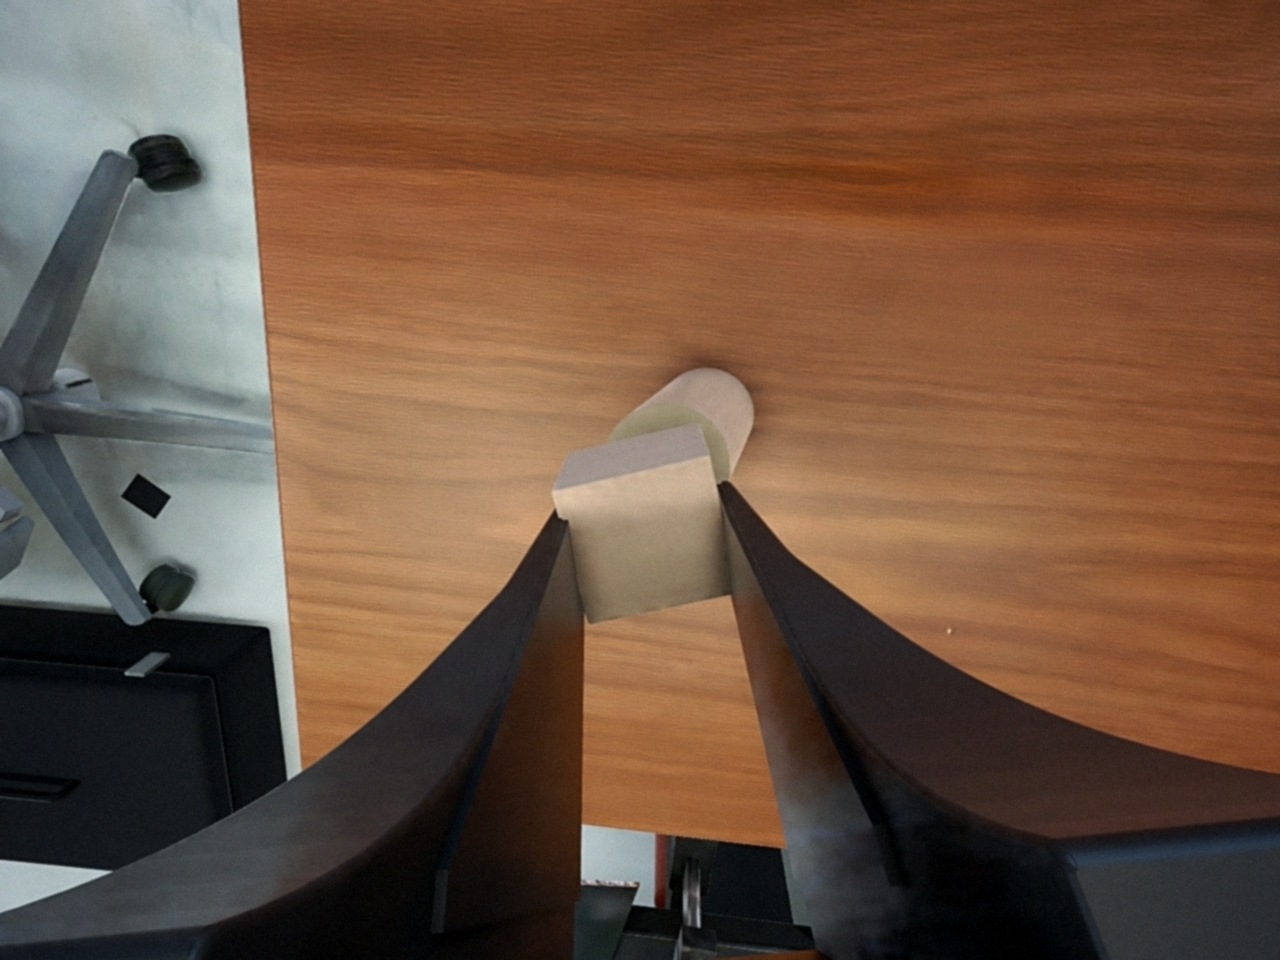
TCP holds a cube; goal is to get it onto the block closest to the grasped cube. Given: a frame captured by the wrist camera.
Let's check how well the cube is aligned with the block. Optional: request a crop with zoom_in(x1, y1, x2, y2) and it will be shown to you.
zoom_in(530, 320, 790, 580)
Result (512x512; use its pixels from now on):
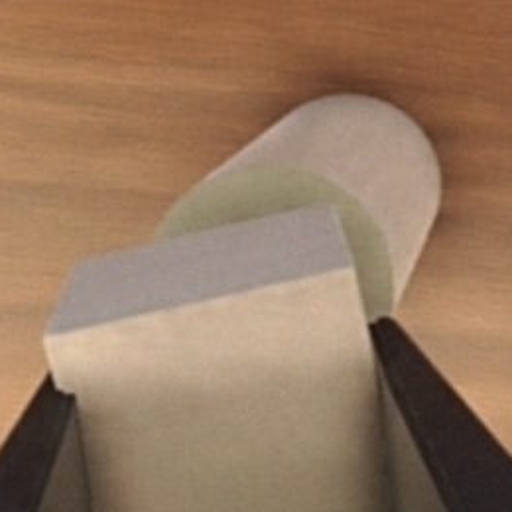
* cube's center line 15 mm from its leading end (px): [231, 393]
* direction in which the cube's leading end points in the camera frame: [0.00, -0.30, 0.95]
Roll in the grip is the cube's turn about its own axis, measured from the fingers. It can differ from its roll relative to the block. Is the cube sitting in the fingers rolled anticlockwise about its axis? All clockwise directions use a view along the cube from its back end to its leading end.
yes
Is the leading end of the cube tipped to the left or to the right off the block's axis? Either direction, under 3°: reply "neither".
left
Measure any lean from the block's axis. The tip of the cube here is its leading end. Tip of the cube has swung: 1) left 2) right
1
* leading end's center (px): [230, 347]
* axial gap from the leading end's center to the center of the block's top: 0.0153 m
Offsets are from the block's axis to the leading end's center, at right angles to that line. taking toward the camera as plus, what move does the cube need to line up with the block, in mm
+3.2 mm
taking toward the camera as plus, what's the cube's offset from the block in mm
-3.2 mm
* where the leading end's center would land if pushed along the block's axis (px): [237, 308]
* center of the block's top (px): [268, 288]
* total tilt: 3.9°
